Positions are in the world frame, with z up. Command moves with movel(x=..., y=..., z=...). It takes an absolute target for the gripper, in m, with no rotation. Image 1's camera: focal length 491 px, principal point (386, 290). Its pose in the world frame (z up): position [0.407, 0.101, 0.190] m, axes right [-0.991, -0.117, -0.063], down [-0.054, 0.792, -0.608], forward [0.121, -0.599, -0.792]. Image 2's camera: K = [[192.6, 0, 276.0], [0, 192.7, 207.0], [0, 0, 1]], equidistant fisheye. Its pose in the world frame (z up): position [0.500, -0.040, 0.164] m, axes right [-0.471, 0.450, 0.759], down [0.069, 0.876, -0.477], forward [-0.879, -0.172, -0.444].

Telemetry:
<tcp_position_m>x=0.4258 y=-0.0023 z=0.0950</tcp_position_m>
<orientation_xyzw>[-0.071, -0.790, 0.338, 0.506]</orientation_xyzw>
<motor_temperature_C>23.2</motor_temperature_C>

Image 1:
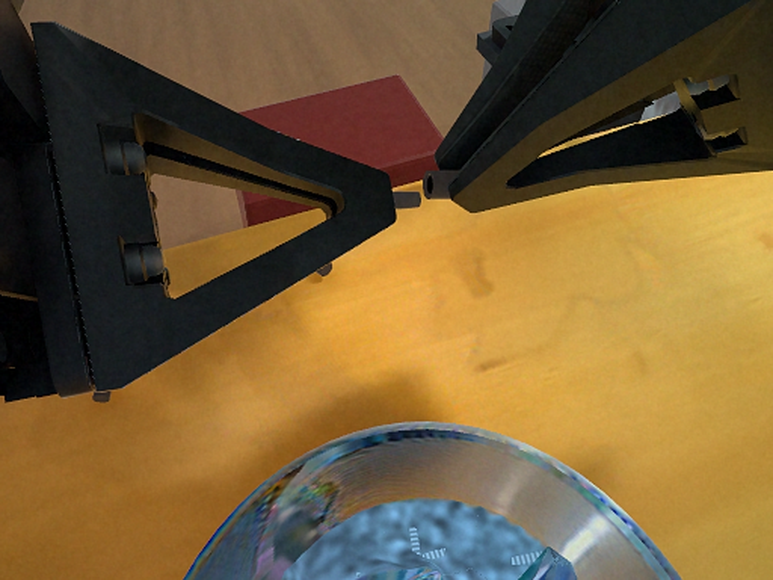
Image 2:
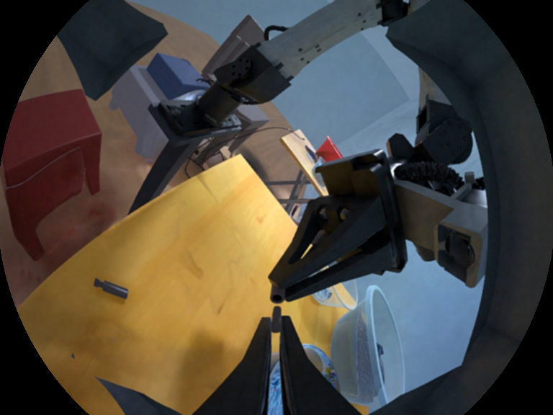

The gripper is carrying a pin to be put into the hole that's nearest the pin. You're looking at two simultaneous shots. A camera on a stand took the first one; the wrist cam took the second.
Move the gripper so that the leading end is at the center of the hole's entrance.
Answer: movel(x=0.4232, y=-0.0073, z=0.0962)
